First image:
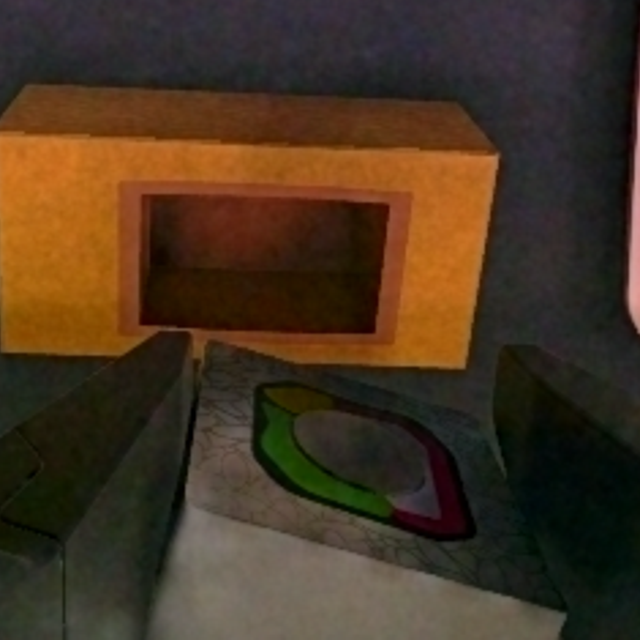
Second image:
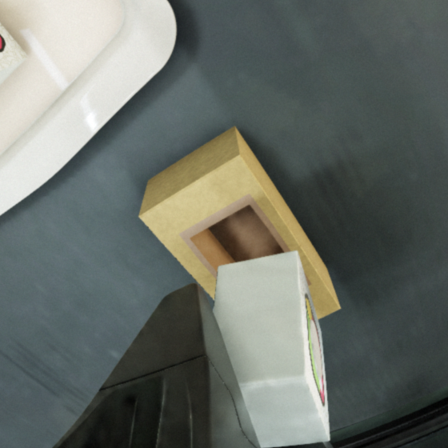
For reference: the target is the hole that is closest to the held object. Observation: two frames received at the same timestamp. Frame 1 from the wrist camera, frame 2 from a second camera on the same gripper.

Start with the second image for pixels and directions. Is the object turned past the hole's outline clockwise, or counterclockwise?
clockwise
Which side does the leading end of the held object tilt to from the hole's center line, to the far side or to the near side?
Near side
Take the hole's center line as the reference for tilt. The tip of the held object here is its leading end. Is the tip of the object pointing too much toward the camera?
Yes
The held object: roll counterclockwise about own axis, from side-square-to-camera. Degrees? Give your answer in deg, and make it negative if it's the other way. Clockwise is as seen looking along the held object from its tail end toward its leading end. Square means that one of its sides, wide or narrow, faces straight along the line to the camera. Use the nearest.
+13
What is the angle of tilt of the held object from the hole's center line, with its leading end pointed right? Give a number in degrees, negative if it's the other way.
+7
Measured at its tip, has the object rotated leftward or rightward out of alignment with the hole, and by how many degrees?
Rightward, 7°
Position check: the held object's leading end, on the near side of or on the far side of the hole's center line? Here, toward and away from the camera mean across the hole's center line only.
Near side
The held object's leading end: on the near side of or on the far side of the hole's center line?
Near side
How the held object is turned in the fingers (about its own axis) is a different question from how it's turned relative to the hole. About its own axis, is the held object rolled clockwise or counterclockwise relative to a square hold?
Clockwise
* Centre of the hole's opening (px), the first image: (261, 266)
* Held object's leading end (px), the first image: (318, 446)
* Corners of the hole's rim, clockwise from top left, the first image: (140, 191), (390, 201), (374, 335), (139, 327)
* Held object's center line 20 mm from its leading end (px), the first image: (329, 538)
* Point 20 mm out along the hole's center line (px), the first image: (266, 330)
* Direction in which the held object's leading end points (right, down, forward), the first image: [0.03, -0.19, 0.98]
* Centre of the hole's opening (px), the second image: (249, 260)
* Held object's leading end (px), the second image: (274, 301)
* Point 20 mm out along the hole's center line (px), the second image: (254, 297)
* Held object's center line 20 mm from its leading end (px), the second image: (275, 360)
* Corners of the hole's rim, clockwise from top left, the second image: (188, 238), (250, 203), (304, 280), (248, 308)
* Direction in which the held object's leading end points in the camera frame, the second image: [0.06, -0.67, 0.74]
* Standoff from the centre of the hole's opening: 33.6 mm
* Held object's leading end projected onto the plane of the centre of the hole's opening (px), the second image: (262, 235)
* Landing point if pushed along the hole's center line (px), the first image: (298, 316)
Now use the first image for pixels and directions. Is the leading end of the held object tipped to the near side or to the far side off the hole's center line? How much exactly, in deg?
Far side, 9 degrees
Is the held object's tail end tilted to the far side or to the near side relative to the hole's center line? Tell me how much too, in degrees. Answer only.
Near side, 9 degrees
